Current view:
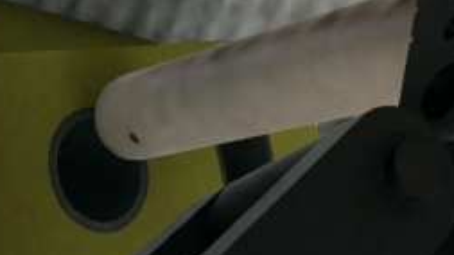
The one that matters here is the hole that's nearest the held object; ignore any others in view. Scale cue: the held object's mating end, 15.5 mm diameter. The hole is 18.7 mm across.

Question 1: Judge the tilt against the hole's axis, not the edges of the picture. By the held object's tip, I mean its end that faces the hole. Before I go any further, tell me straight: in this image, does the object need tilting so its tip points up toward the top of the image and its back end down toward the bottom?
No
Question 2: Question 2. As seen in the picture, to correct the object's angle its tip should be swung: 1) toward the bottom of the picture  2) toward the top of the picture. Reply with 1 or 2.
1
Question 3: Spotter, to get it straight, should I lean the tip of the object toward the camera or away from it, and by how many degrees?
Toward the camera, 16°
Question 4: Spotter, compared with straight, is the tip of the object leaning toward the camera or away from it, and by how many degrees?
Away from the camera, 16°
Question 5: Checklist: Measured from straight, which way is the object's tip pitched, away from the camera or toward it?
The tip is pitched 16° away from the camera.
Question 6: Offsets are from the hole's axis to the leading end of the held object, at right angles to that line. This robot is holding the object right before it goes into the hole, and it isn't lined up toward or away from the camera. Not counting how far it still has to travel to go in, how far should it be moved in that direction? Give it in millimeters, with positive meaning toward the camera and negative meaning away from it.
+6.4 mm
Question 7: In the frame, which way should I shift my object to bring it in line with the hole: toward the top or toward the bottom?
bottom
